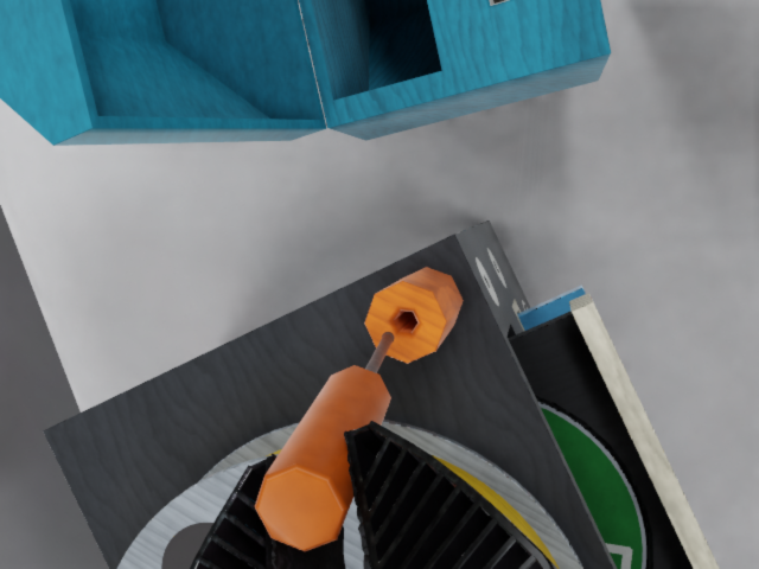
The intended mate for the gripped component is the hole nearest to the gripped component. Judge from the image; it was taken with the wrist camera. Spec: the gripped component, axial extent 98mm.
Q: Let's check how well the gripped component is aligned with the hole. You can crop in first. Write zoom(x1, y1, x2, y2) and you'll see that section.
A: zoom(330, 270, 450, 390)
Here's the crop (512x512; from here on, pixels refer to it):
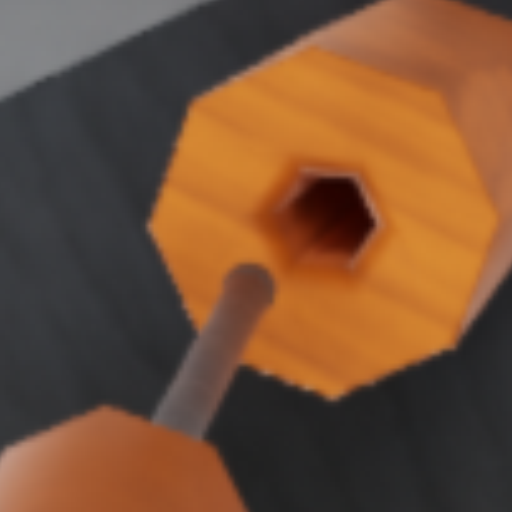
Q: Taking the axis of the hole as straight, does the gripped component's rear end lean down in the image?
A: Yes
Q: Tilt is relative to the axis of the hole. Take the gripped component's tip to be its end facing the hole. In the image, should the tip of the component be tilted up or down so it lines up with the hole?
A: down
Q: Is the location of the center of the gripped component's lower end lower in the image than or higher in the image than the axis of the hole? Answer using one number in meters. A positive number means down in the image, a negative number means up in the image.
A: 0.004
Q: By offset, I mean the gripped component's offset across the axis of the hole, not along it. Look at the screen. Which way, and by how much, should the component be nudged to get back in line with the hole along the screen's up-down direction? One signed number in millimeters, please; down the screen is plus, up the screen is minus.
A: -4 mm
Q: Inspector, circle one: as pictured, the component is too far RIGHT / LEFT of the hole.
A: Left
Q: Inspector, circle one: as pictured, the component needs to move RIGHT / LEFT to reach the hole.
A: Right
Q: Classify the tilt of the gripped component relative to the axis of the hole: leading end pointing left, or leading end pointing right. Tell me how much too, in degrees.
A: 3° left
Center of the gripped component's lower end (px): [253, 282]
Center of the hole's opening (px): [321, 223]
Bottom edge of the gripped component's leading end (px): [253, 308]
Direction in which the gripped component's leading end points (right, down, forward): [0.15, -0.21, 0.97]
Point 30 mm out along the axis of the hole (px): [226, 308]
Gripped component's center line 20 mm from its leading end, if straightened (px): [185, 342]
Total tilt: 7°
